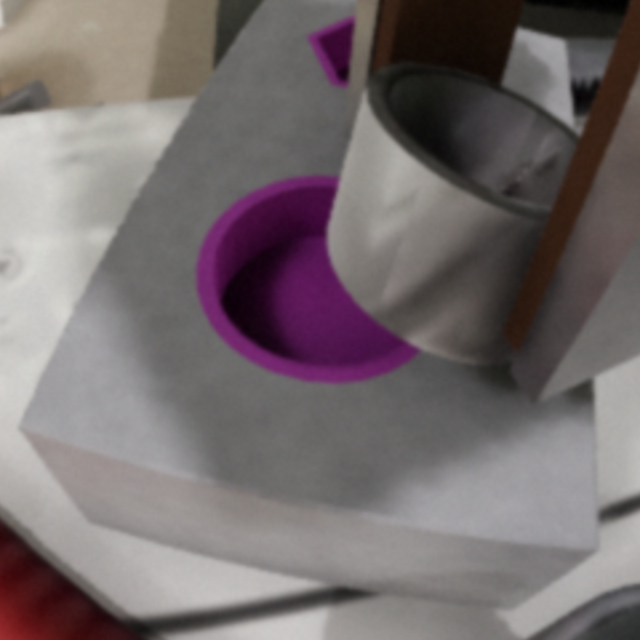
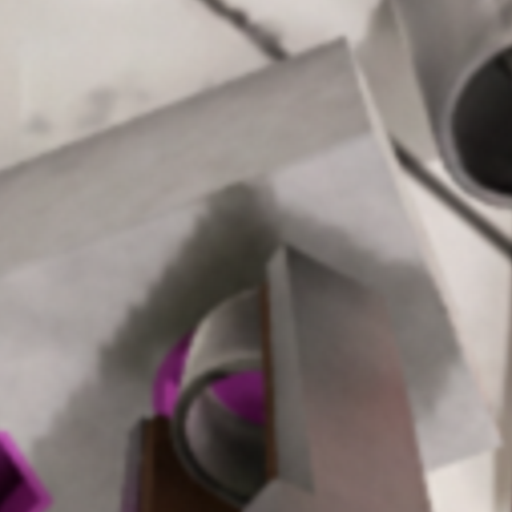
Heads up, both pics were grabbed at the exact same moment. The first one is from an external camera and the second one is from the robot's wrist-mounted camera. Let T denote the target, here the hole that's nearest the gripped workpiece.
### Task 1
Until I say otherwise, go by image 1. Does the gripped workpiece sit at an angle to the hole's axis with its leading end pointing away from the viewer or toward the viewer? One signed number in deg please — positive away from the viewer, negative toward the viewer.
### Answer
-10
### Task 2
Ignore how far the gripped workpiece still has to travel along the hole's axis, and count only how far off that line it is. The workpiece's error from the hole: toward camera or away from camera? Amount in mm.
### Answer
Toward camera, 7.7 mm.
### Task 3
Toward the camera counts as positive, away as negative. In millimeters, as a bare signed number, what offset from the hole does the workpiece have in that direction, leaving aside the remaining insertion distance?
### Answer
7.7
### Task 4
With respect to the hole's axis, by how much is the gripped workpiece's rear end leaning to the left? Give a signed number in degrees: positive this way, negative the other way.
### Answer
-8
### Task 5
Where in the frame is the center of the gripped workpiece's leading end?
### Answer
(441, 269)
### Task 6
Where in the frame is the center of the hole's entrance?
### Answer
(327, 266)
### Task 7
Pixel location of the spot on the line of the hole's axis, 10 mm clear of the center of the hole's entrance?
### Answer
(333, 210)
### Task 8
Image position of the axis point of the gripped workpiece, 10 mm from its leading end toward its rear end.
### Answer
(477, 193)
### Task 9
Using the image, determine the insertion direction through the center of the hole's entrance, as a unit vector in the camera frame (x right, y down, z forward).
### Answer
[-0.22, 0.67, 0.71]
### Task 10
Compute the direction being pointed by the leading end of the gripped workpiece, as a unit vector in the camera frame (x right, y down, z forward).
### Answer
[-0.36, 0.75, 0.56]
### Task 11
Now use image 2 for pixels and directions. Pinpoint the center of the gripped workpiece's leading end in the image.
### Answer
(281, 363)
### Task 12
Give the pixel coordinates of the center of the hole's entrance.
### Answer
(259, 389)
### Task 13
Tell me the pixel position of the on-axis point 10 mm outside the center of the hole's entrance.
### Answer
(263, 432)
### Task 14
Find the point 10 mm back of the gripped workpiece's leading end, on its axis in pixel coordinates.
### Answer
(271, 404)
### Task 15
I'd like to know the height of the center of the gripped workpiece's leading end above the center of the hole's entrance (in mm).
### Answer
12.6 mm
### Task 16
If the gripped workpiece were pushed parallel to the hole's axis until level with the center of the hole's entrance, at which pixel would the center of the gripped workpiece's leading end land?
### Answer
(275, 311)
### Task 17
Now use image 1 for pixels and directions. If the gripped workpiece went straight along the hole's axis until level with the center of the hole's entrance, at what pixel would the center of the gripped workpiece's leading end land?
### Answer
(419, 336)
